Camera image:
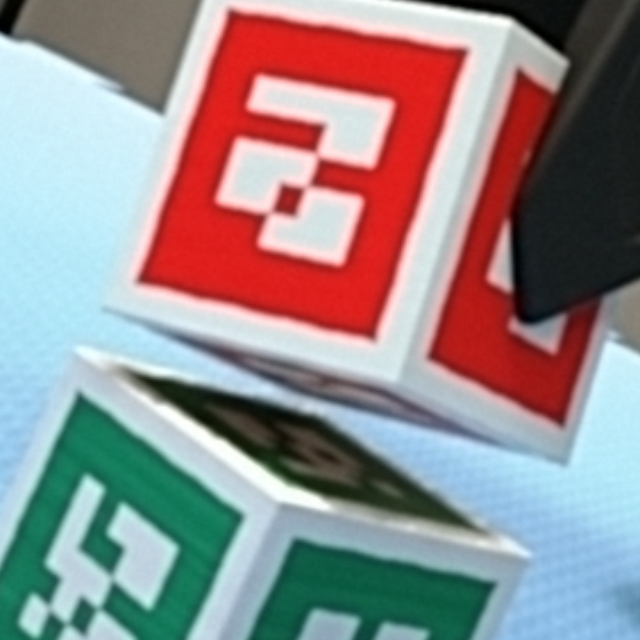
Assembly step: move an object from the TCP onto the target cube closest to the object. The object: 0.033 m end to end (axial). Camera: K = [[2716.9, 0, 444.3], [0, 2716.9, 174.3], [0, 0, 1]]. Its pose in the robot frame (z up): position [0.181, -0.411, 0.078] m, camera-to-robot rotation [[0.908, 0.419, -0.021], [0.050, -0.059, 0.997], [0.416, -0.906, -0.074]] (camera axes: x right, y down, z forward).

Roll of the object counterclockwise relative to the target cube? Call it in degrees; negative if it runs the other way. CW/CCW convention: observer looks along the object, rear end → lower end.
11.2
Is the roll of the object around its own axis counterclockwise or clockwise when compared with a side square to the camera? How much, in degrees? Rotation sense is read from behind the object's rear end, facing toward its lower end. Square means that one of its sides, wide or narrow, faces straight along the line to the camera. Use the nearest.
clockwise, 34.0 degrees
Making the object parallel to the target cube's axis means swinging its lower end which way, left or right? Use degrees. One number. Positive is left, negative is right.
6.8
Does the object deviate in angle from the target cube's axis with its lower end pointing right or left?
right
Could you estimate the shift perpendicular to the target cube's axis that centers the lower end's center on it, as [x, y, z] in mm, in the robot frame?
[-0.5, -0.5, 0.0]
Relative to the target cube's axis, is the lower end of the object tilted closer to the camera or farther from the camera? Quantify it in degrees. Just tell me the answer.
closer, 13.9 degrees
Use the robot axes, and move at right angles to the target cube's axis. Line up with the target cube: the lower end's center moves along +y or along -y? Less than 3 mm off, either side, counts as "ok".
ok
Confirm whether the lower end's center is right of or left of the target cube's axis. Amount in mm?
right, 0.5 mm
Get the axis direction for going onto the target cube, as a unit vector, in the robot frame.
[0.00, 0.00, -1.00]
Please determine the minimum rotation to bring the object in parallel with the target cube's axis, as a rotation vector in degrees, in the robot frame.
[14, 7, 0]
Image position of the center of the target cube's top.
(304, 450)
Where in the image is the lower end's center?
(337, 390)
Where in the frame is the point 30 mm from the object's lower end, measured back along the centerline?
(436, 83)
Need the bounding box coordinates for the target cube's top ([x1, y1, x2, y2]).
[71, 343, 536, 556]
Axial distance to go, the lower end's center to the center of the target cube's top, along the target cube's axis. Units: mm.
6.2 mm
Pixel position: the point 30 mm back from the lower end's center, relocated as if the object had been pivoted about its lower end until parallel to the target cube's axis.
(474, 92)
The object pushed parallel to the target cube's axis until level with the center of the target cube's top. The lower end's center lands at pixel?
(309, 451)
